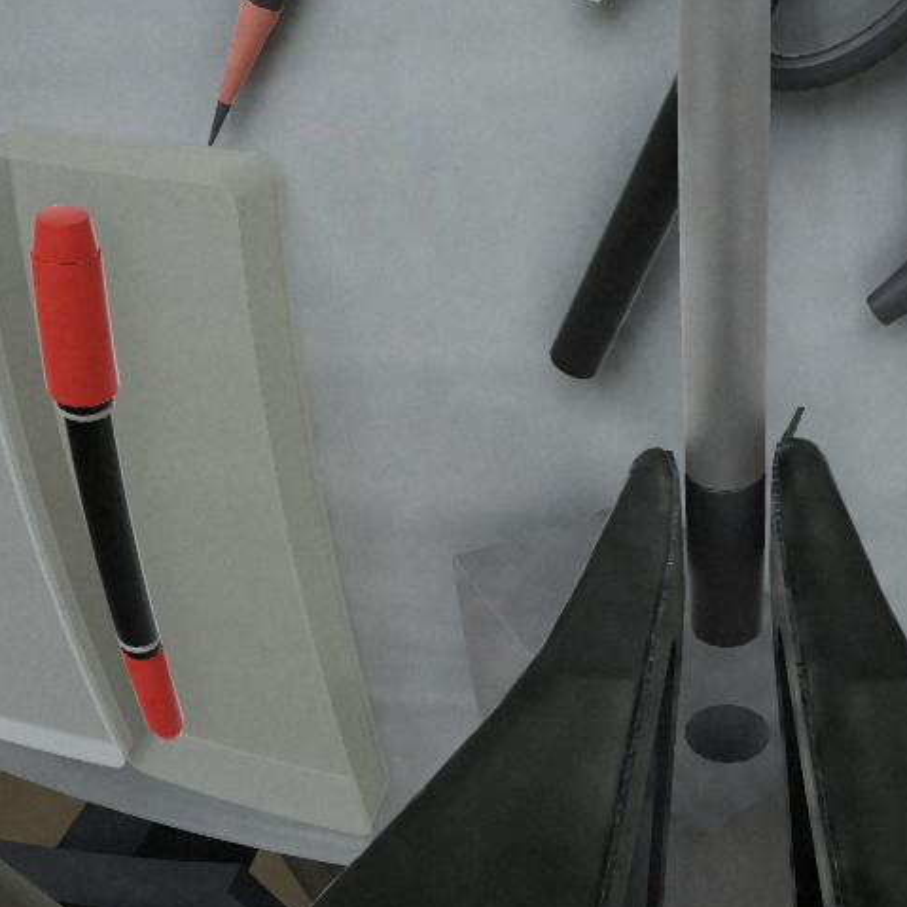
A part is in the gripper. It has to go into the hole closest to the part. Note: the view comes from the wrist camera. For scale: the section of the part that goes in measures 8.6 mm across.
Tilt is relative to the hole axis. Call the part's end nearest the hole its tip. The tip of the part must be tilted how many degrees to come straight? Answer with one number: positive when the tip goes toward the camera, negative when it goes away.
+3°
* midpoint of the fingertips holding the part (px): [727, 477]
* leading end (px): [726, 623]
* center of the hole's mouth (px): [727, 733]
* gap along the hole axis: 24.7 mm
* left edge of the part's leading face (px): [689, 623]

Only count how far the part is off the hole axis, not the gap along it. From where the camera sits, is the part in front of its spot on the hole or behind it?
in front

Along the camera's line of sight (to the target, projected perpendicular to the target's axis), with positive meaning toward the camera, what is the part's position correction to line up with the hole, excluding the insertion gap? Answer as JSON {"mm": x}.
{"mm": -4.0}

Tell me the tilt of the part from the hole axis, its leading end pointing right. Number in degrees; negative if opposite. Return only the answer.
1
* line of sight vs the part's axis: 45°
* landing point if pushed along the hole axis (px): [725, 753]
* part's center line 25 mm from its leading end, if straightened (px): [729, 451]
